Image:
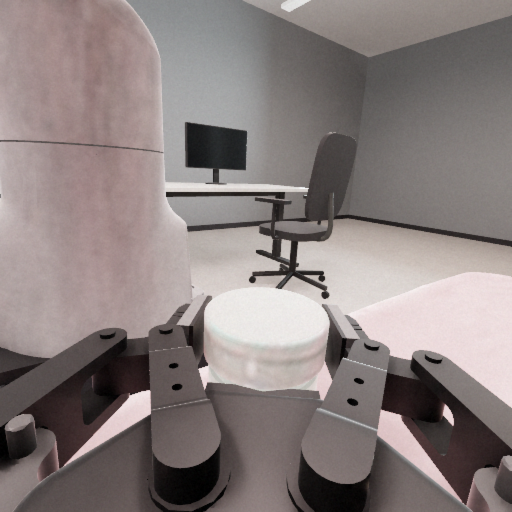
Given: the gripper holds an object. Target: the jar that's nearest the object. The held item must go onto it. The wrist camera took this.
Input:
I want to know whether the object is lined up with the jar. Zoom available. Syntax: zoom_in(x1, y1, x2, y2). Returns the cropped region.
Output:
zoom_in(140, 260, 360, 480)
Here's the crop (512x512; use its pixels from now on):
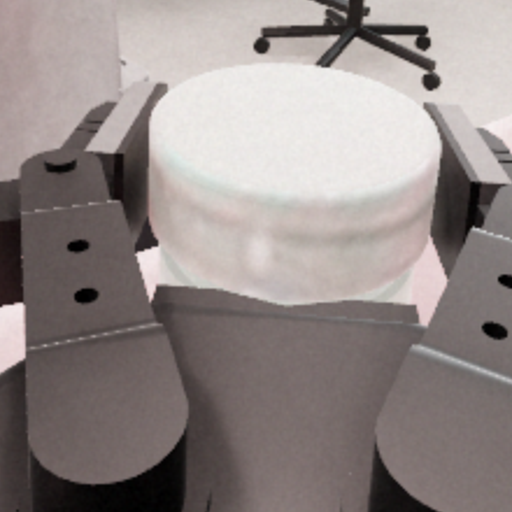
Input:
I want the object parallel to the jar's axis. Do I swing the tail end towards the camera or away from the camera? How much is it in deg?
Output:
Away, 1°
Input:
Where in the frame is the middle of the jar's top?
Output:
(287, 232)
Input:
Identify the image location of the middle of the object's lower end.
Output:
(288, 206)
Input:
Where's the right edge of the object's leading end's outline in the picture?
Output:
(428, 217)
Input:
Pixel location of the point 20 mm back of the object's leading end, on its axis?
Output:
(295, 115)
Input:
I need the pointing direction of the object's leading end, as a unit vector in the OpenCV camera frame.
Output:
[-0.06, 0.96, 0.28]
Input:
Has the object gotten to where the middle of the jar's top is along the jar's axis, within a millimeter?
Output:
No
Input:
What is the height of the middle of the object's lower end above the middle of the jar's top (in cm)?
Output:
0.55 cm
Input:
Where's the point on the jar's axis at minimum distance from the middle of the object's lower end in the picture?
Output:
(288, 208)
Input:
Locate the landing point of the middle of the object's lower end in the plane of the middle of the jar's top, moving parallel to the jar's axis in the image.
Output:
(287, 230)
